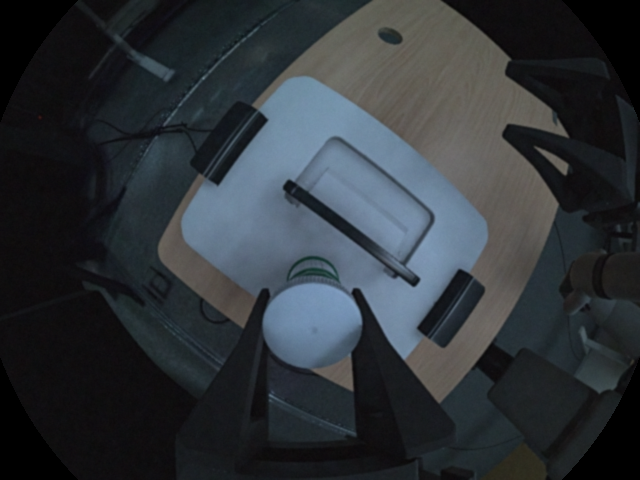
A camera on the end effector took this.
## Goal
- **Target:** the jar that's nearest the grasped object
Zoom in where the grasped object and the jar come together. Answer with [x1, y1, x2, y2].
[230, 240, 380, 390]
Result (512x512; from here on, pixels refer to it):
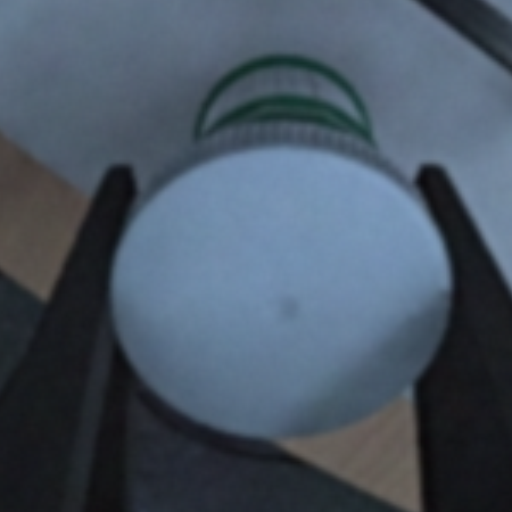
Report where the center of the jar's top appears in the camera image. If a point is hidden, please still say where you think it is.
(288, 217)
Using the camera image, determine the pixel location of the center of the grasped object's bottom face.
(279, 273)
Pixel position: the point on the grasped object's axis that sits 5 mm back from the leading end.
(280, 292)
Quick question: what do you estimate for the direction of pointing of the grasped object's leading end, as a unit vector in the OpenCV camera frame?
[-0.06, -0.13, 0.99]
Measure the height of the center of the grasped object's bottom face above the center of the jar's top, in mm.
28.2 mm
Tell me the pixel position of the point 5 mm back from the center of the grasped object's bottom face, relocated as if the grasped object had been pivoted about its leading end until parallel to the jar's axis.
(280, 290)
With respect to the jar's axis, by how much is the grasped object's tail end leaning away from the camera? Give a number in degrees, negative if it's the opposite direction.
3
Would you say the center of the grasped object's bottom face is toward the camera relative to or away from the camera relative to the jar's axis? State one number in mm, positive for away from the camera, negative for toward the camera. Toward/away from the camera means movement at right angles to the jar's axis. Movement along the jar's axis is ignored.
-2.6
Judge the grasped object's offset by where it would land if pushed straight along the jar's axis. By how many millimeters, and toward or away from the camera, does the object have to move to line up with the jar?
2.6 mm away from the camera.
